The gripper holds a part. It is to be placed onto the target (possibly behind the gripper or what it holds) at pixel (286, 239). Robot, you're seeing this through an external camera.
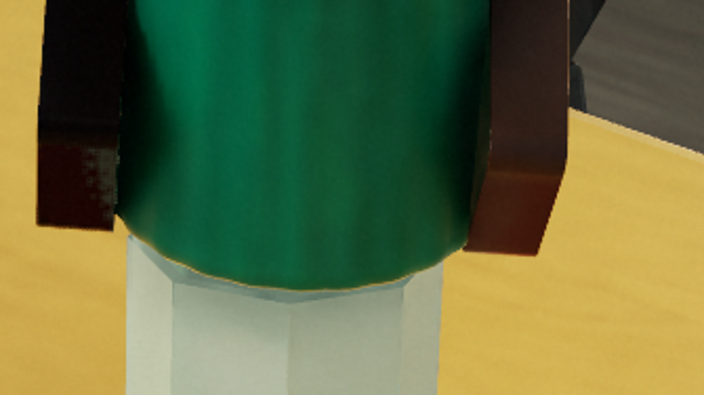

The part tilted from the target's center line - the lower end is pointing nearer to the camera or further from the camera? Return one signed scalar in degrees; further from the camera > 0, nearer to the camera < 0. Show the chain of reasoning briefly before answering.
If it were straight, the part would be seen about 68° from end-on
It's seen about 60° from end-on
Its top leans 68 - 60 = 8° nearer to the camera, so its lower end points further from the camera
=> 8
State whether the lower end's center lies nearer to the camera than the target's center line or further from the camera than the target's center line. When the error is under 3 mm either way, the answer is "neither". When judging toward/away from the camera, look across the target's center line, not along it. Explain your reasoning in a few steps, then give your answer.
Lower end at (297,201), target at (286,239)
Gap along the axis ≈ 6.1 mm
Pushed straight on, it lands at (294,263)
Its miss has a component of 23.6 px nearer to the camera
Scale that way ≈ 4.24 px/mm
Offset = 23.6 / 4.24 = 5.6 mm
=> Nearer
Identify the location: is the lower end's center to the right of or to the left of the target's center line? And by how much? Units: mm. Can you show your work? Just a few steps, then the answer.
Lower end at (297,201), target at (286,239)
Gap along the axis ≈ 6.1 mm
Pushed straight on, it lands at (294,263)
Its miss has a component of 9.3 px to the right
Scale that way ≈ 10.91 px/mm
Offset = 9.3 / 10.91 = 0.9 mm
=> Right, 0.9 mm
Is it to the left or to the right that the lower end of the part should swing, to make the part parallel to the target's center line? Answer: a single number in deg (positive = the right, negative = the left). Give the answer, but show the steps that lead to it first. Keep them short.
Lower end at (297,201)
10 mm back along its center line: (302,104)
If it were straight, that would be at (301,97)
The difference has a component of 1.3 px to the right
At about 11.24 px/mm, that's 1.3 / 11.24 = 0.1 mm
Its top leans asin(0.1 / 10) = 1° that way, so its lower end points to the left
=> 1
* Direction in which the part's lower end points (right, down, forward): [-0.10, 0.83, 0.55]
